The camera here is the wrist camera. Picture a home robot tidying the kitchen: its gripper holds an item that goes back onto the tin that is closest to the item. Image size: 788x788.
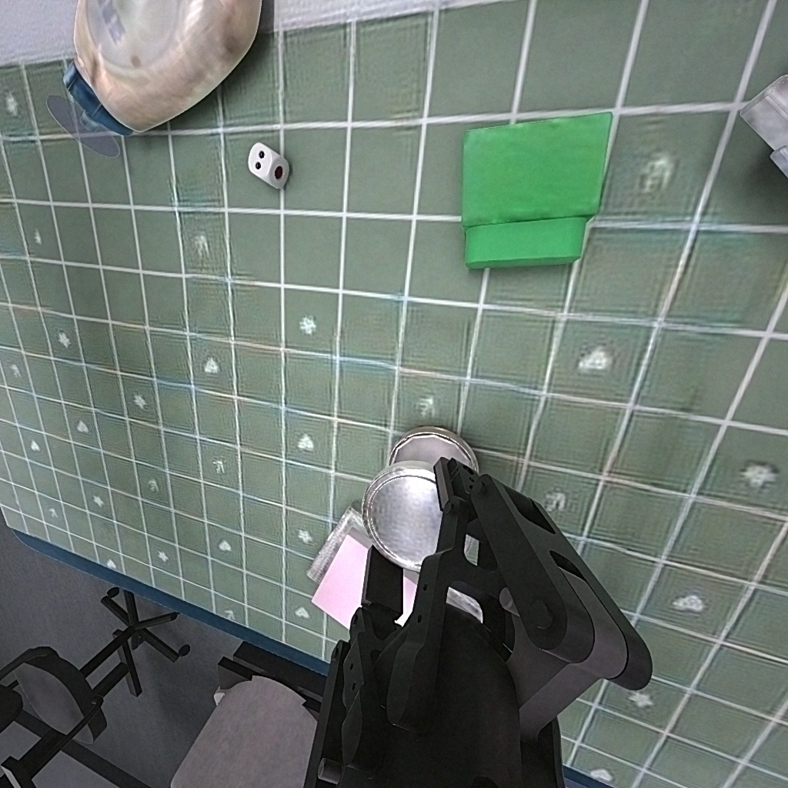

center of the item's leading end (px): (418, 513)
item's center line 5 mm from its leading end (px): (416, 518)
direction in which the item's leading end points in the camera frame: [0.29, -0.18, 0.94]
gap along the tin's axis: 3.95 cm
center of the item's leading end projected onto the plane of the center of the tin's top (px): (429, 478)

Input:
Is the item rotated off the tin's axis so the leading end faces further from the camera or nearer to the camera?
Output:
further

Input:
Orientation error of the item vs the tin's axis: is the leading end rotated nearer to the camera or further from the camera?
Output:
further

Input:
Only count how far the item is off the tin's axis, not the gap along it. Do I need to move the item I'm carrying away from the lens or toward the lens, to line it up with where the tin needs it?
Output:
I need to move it toward the lens.

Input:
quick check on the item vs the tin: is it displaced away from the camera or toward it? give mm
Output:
away from the camera, 4.0 mm
